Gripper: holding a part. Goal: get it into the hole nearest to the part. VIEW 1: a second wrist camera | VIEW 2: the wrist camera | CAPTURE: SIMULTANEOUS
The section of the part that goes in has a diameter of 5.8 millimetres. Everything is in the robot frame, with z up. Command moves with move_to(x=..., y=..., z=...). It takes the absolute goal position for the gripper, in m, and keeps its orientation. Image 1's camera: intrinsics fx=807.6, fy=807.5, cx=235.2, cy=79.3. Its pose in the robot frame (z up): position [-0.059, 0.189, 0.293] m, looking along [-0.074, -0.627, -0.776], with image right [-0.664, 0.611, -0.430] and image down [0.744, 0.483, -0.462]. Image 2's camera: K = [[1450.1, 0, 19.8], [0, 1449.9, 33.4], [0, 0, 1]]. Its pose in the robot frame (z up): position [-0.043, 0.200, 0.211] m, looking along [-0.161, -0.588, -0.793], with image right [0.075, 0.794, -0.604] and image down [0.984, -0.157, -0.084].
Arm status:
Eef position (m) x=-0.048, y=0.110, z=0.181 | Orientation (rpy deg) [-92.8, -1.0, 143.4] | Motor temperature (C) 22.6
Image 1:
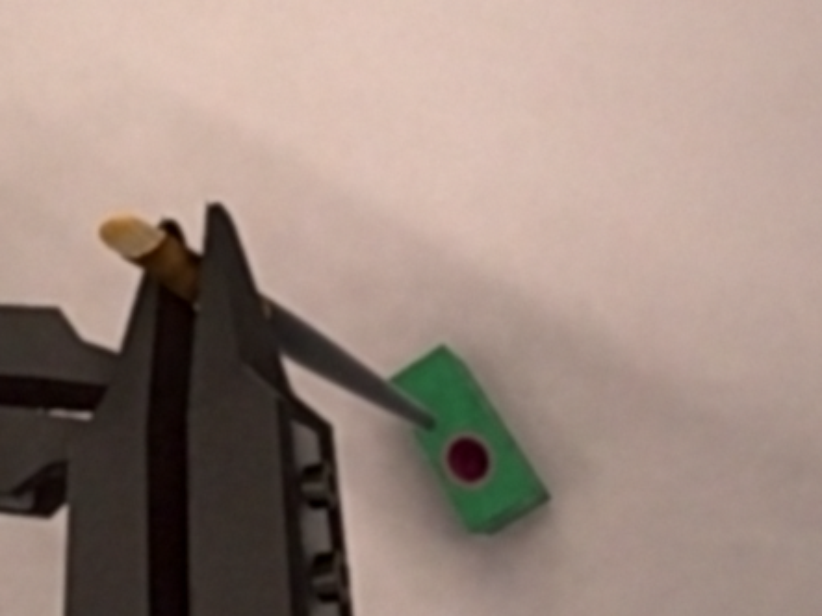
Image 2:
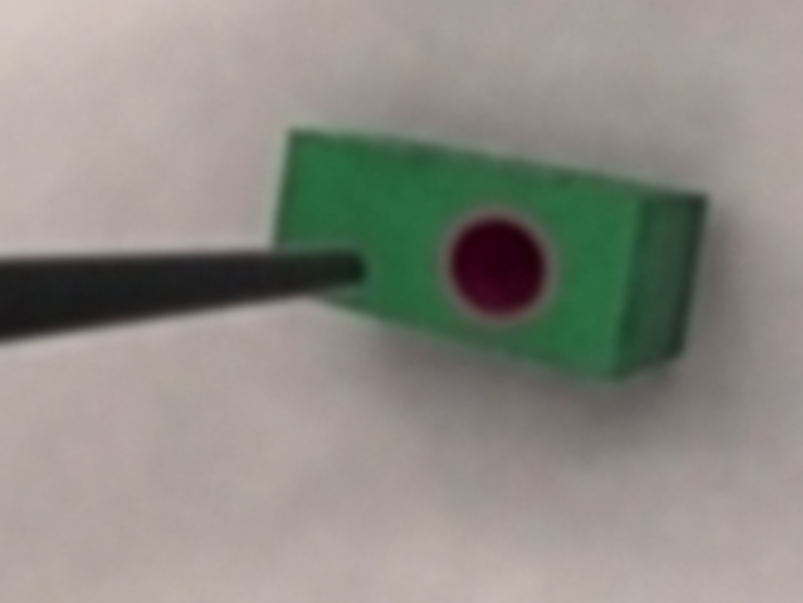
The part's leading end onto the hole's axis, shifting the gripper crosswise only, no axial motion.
move_to(x=-0.047, y=0.119, z=0.181)
